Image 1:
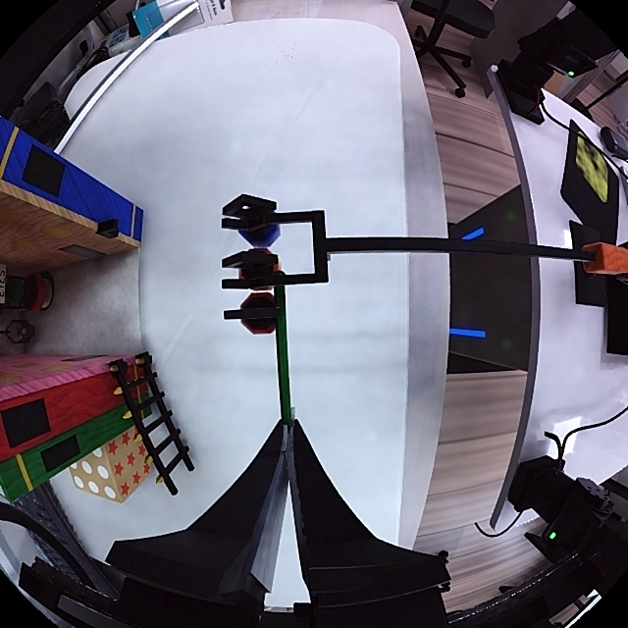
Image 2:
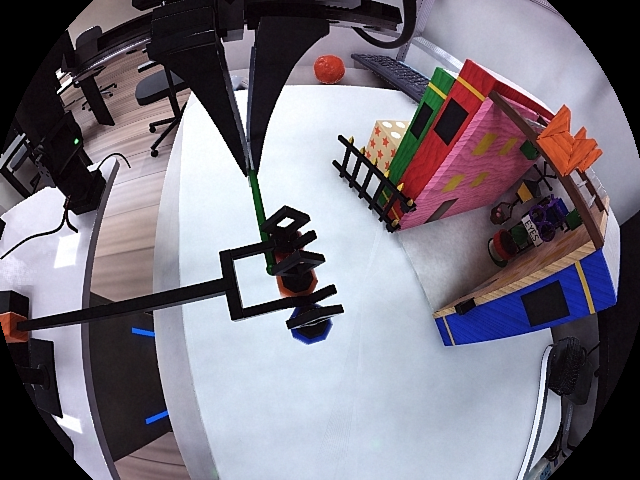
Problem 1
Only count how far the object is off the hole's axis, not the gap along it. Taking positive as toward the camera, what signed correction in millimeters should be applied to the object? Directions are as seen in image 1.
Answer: +9.1 mm
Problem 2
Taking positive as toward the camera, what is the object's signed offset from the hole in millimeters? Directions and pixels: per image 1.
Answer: -9.1 mm
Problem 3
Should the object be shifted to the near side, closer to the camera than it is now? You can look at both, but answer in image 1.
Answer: Yes
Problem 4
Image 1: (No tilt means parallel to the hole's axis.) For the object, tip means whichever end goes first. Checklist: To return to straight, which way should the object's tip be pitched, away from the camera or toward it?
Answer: The tip should be pitched 4° away from the camera.
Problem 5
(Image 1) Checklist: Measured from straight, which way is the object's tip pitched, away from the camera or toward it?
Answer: The tip is pitched 4° toward the camera.
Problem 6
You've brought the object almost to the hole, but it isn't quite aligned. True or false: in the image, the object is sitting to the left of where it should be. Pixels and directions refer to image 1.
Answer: False
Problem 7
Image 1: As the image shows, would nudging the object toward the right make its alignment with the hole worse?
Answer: Yes
